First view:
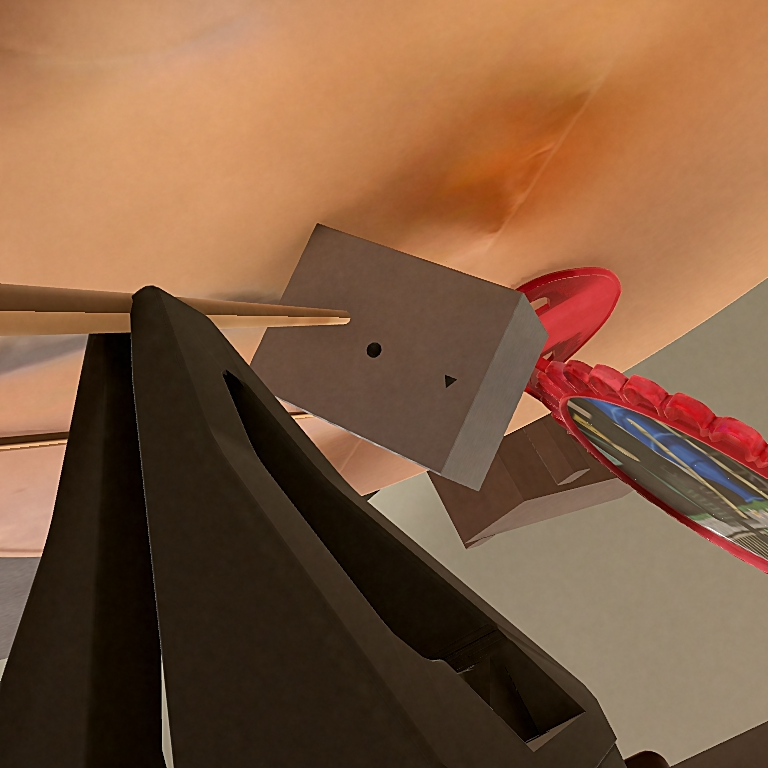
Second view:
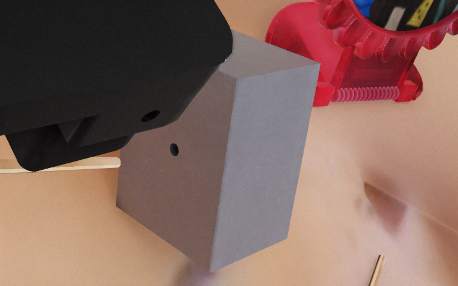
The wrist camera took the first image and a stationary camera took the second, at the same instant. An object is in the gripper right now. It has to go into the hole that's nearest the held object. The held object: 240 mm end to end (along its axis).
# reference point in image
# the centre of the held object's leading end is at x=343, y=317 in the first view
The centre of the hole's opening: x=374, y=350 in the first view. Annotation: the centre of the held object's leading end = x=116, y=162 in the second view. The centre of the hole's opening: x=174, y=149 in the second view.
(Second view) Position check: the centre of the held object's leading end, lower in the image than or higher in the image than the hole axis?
higher
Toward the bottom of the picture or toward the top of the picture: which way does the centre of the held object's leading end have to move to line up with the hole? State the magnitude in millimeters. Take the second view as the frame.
0.9 mm down
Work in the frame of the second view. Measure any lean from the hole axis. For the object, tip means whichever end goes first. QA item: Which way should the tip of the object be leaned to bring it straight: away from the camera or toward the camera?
The tip should be leaned 19° toward the camera.
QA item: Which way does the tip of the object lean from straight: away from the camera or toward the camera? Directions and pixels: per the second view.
The tip leans 19° away from the camera.
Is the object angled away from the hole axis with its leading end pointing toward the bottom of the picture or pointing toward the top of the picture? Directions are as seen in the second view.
down
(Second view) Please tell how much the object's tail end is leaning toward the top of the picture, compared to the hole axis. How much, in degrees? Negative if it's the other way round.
8
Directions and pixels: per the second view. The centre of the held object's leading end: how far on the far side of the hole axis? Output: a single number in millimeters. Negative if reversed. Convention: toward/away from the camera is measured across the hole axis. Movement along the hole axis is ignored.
2.8
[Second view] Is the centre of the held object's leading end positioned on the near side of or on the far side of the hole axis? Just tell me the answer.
far side
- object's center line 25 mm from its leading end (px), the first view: x=321, y=316
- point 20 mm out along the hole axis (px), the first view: x=348, y=331
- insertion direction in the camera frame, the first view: [0.36, 0.23, 0.90]
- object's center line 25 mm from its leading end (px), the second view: x=69, y=164
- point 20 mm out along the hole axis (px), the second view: x=132, y=160
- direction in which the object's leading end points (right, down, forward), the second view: [0.47, 0.00, 0.88]
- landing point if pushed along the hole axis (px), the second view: x=169, y=148
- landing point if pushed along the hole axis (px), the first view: x=375, y=341
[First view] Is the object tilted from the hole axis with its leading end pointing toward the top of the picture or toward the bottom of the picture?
up
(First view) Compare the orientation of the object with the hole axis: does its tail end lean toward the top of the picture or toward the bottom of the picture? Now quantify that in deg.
18 degrees down
